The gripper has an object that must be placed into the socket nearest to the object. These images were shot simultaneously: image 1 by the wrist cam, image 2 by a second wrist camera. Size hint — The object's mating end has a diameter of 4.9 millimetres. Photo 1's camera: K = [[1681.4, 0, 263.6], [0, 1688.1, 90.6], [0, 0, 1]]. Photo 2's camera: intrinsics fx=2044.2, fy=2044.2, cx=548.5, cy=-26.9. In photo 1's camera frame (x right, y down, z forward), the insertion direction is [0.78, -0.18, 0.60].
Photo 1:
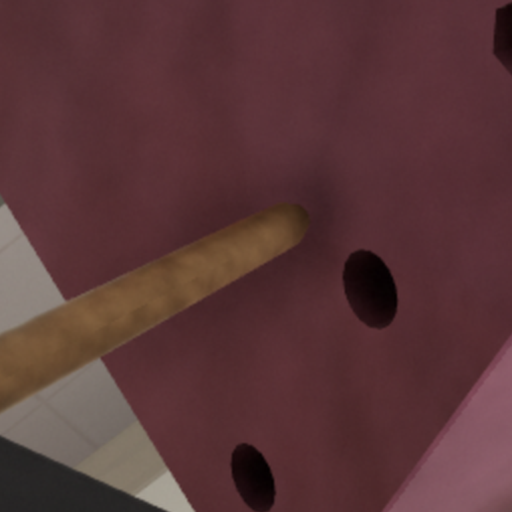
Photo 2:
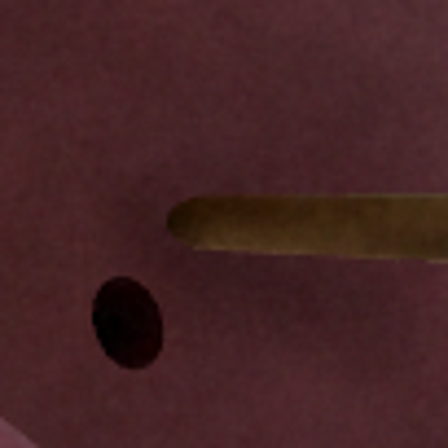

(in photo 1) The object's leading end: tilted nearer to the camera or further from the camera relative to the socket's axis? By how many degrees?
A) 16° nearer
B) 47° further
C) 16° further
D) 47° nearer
C
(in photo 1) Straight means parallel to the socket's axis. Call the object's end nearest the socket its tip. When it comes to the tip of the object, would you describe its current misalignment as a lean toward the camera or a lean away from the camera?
Away
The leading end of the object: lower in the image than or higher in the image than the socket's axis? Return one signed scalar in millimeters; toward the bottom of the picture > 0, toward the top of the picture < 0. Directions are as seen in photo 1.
-7.6
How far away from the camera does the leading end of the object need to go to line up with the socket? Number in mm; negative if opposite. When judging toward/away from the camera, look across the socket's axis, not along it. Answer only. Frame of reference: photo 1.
-4.5
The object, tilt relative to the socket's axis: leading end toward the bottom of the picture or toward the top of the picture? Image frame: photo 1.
Up
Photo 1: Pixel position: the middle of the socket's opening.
[369, 289]
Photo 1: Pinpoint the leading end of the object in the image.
[297, 218]
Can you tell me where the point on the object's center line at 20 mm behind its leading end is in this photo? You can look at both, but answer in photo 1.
[156, 291]
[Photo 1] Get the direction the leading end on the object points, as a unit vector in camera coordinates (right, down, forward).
[0.56, -0.22, 0.80]
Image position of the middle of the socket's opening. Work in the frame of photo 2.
[128, 323]
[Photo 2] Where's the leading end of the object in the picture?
[179, 221]
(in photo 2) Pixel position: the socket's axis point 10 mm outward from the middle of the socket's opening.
[229, 286]
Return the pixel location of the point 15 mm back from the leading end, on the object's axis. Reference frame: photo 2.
[333, 225]
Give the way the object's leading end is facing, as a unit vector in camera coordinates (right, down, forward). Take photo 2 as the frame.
[-0.83, 0.05, 0.56]
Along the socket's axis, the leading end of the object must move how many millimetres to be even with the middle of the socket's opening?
1.7 mm
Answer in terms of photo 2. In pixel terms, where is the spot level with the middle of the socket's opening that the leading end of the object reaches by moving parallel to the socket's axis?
[162, 228]
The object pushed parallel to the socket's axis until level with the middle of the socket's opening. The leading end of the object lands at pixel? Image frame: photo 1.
[312, 214]
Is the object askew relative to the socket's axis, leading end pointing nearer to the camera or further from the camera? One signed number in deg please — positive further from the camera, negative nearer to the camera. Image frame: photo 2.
5
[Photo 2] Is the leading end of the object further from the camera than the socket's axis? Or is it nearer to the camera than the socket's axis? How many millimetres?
6.8 mm further
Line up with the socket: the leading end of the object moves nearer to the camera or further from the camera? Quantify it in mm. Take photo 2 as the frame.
6.8 mm nearer
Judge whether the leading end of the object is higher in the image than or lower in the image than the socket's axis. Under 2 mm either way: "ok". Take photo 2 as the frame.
Higher
